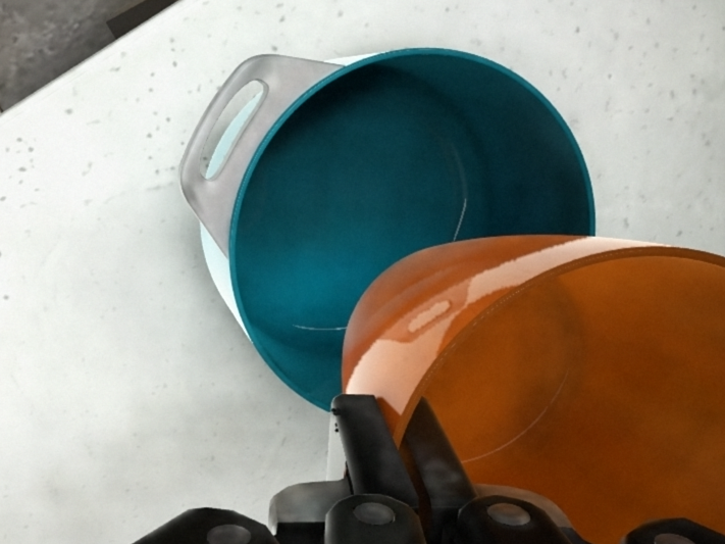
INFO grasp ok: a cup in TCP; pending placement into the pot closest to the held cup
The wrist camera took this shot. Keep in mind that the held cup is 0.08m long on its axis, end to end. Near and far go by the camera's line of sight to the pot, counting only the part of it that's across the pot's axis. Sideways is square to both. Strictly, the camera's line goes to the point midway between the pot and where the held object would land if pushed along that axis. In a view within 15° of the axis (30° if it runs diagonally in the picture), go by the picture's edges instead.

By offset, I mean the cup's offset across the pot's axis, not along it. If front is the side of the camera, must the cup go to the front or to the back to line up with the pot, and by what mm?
To the back, 11.4 mm.
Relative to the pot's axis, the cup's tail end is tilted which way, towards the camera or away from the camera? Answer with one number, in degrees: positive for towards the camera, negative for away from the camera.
1.2
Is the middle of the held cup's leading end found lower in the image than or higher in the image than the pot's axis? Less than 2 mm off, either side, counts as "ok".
Lower
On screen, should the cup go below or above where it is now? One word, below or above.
above
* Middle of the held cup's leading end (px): x=446, y=348
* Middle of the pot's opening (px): x=417, y=246
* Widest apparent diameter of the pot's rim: 375 px
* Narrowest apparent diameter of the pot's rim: 344 px
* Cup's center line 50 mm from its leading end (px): x=541, y=427
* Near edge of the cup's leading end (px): x=356, y=299
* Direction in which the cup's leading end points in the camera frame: [-0.13, -0.26, 0.96]
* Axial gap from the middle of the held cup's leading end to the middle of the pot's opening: 71.4 mm
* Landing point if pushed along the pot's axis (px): x=352, y=285
